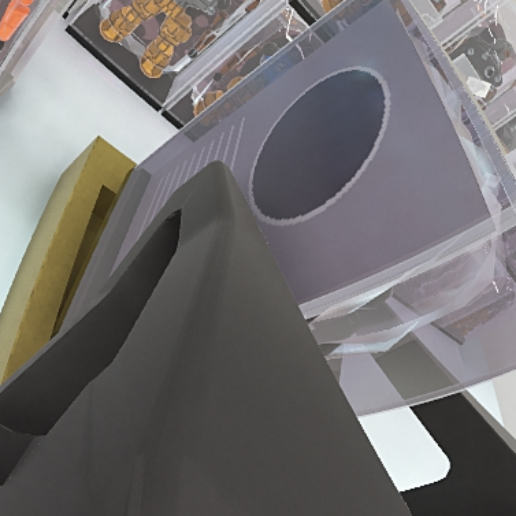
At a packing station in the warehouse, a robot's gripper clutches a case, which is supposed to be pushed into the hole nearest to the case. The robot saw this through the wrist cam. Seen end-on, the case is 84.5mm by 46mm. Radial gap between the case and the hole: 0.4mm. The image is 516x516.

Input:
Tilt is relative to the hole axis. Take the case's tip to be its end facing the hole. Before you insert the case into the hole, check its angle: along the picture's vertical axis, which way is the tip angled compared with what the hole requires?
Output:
Up
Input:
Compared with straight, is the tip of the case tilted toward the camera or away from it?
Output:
The tip is tilted 4° away from the camera.
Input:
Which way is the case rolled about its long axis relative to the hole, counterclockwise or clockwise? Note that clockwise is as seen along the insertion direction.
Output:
Clockwise
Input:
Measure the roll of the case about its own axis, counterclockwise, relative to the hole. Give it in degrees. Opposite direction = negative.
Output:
-5
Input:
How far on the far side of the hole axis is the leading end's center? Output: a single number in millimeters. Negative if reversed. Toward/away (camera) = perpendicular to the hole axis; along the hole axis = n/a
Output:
-0.6
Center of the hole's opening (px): [127, 303]
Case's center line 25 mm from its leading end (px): [187, 275]
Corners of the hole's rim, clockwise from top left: [102, 184], [190, 242], [168, 436], [35, 391]
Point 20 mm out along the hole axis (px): [161, 286]
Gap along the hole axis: 9.5 mm
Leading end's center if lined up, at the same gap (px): [143, 296]
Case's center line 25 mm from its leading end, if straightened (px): [189, 270]
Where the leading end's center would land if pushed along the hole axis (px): [126, 304]
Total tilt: 4 degrees
